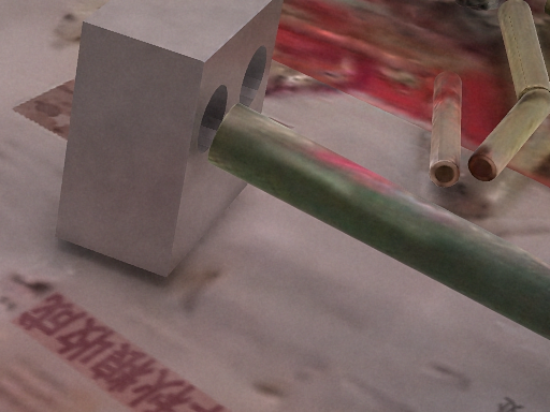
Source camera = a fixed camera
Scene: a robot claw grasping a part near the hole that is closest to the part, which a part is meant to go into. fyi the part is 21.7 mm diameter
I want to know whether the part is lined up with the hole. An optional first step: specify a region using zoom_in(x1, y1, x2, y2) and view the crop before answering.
zoom_in(100, 0, 430, 330)
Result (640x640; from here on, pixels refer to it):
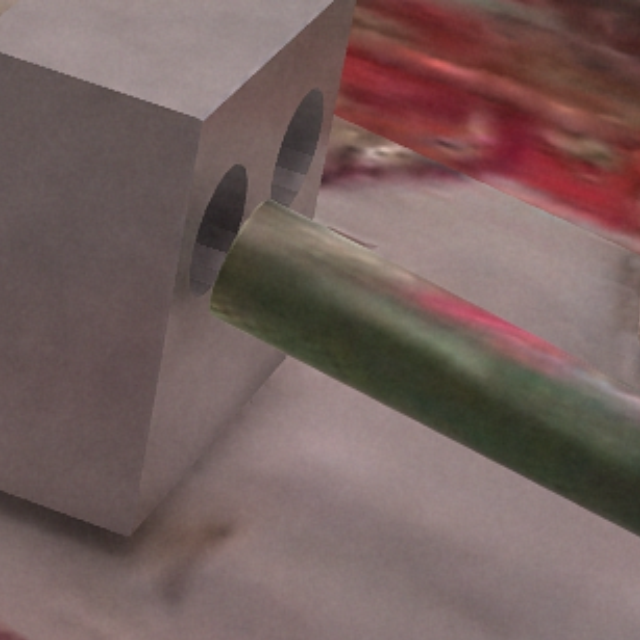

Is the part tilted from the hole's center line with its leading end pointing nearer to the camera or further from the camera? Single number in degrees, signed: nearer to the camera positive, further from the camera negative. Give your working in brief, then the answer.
If it were straight, the part would be seen about 75° from end-on
It's seen about 79° from end-on
Its rear end leans 79 - 75 = 4° further from the camera, so its leading end points nearer to the camera
=> 4

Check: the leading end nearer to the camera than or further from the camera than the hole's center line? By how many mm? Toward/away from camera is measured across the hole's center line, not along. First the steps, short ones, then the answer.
Leading end at (238, 256), hole at (218, 230)
Gap along the axis ≈ 5.9 mm
Pushed straight in, it lands at (206, 245)
Its miss has a component of 6.8 px nearer to the camera
Scale that way ≈ 1.63 px/mm
Offset = 6.8 / 1.63 = 4.2 mm
=> Nearer, 4.2 mm

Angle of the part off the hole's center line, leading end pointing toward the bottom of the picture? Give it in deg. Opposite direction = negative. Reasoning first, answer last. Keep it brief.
Leading end at (238, 256)
50 mm back along its center line: (503, 393)
If it were straight, that would be at (517, 351)
The difference has a component of 44.0 px toward the bottom of the picture
At about 6.07 px/mm, that's 44.0 / 6.07 = 7.2 mm
Its rear end leans asin(7.2 / 50) = 8° that way, so its leading end points toward the top of the picture
=> -8

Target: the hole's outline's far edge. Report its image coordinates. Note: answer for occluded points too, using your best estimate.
(236, 236)

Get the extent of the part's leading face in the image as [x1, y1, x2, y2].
[206, 198, 270, 313]

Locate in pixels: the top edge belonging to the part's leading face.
(268, 197)

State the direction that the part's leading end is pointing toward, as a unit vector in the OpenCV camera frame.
[-0.88, -0.46, 0.14]

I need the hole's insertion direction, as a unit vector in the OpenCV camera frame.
[-0.92, -0.32, 0.22]
